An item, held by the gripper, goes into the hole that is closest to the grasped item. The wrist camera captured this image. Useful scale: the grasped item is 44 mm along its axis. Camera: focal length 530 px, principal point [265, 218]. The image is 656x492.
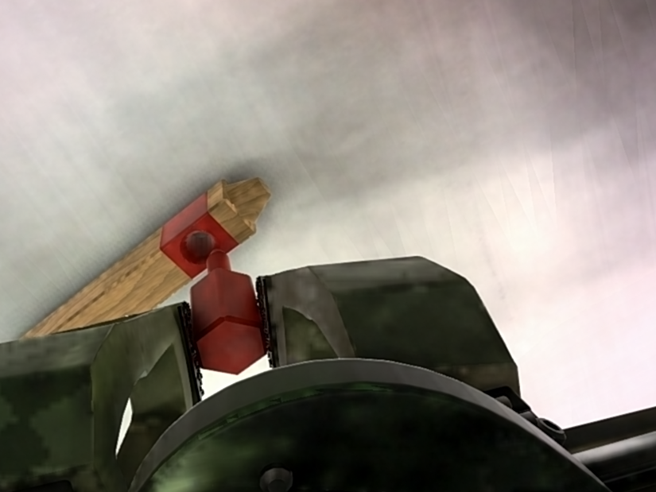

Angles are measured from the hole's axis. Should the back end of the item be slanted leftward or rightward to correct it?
It should be slanted leftward.
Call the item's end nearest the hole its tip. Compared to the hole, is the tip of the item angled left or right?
Left.
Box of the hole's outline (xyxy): [181, 231, 218, 262]
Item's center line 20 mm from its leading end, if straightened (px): [217, 290]
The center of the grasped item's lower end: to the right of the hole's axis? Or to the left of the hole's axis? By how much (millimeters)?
5.1 mm right
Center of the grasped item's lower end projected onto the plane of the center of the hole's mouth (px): [216, 247]
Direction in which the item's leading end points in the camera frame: [-0.16, -0.46, 0.87]
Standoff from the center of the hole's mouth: 3.3 mm
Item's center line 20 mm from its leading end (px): [222, 290]
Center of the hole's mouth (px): [200, 247]
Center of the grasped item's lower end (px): [216, 252]
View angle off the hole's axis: 31°
